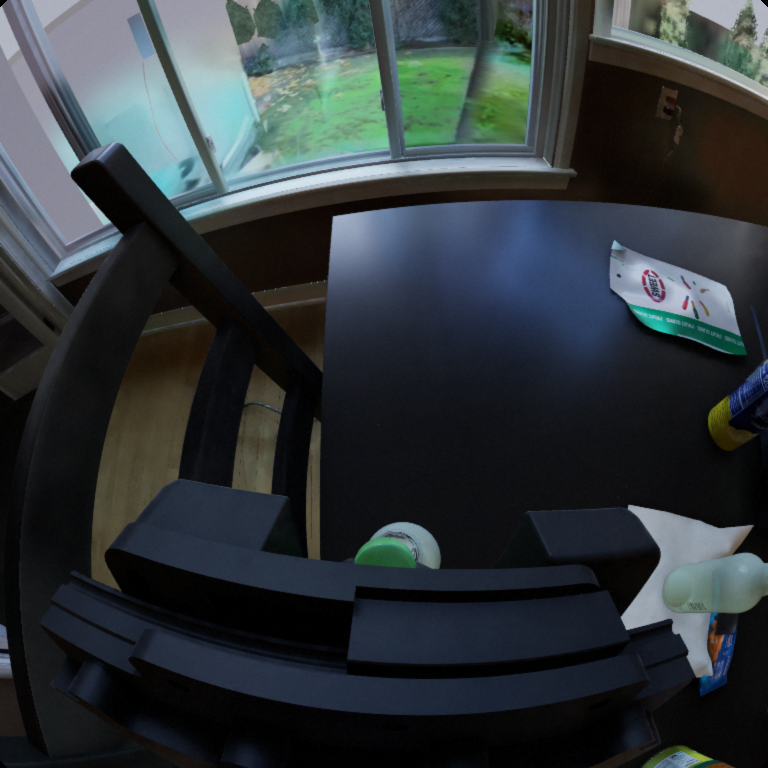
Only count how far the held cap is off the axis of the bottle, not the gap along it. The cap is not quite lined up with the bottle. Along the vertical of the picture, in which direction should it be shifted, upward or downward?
Upward
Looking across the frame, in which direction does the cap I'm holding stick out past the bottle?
To the left.
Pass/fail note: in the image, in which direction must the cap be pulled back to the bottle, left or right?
Right
